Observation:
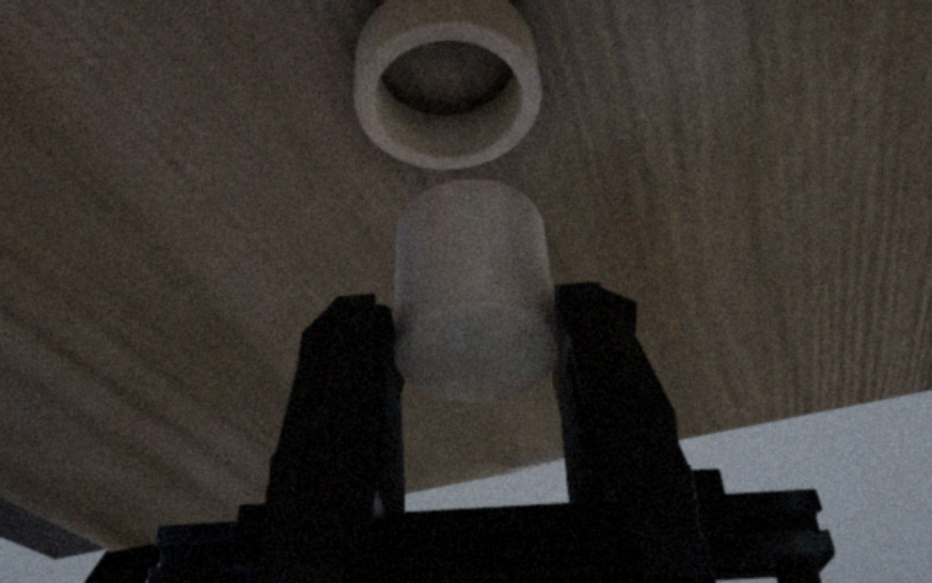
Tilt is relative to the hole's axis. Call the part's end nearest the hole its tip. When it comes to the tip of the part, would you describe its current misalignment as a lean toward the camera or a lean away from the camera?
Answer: Away
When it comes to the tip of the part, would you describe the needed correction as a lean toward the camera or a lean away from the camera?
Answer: Toward
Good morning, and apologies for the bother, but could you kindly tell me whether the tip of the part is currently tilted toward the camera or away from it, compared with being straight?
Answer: Away
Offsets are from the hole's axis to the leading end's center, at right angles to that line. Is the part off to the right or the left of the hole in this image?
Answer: The right
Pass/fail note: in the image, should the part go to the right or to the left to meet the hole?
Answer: To the left
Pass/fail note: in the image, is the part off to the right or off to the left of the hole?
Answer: Off to the right
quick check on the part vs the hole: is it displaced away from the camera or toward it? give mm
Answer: away from the camera, 3 mm
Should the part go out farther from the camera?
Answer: No
